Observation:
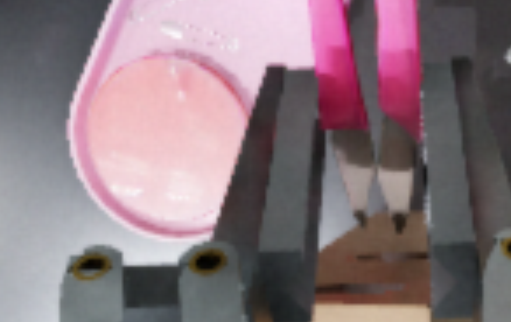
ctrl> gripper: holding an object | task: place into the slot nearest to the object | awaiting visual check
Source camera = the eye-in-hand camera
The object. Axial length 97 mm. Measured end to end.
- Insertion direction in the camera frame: [0.08, 0.97, 0.23]
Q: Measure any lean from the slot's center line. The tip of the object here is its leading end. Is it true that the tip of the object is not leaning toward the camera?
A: Yes
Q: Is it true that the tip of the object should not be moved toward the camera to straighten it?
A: No
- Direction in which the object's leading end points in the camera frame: [0.03, 0.77, 0.64]
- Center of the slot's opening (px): [393, 257]
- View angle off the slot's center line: 74.4°
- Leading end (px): [382, 235]
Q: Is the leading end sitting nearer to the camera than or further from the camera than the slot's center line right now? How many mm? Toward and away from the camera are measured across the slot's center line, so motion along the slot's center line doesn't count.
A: Hard to tell from this view: somewhere between 8.0 mm nearer and 6.0 mm further. I'd look again from closer, or from another side.
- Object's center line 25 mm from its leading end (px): [375, 155]
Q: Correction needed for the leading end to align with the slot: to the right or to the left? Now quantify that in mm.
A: 2.2 mm right
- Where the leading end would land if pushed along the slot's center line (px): [384, 255]
